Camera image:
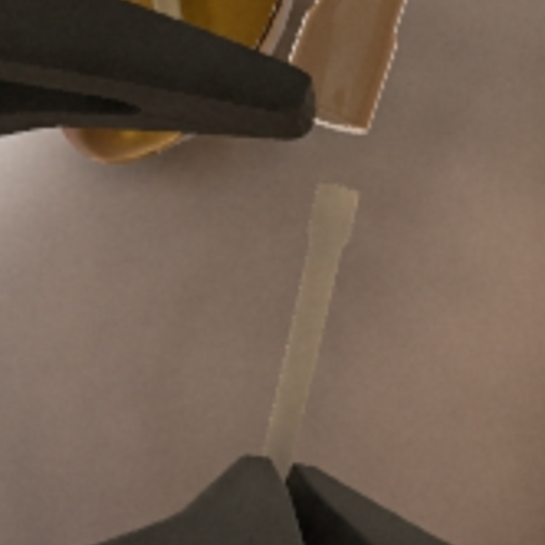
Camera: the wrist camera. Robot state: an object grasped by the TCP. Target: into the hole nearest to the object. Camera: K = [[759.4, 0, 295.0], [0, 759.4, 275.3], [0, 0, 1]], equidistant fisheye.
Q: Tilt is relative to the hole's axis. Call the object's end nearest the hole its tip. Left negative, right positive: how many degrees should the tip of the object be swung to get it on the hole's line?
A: 4°
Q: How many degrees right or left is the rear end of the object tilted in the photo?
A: 4° right.
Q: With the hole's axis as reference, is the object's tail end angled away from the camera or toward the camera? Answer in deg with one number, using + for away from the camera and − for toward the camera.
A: 5
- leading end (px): (339, 185)
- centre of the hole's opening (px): (321, 114)
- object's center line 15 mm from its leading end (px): (306, 333)
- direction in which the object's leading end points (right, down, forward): [0.21, -0.97, -0.13]
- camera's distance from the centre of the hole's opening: 7.1 cm
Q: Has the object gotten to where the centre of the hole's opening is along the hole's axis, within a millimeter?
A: no
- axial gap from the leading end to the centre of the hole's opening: 5.7 mm
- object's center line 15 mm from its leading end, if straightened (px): (295, 333)
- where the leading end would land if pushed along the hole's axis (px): (355, 129)
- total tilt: 6°
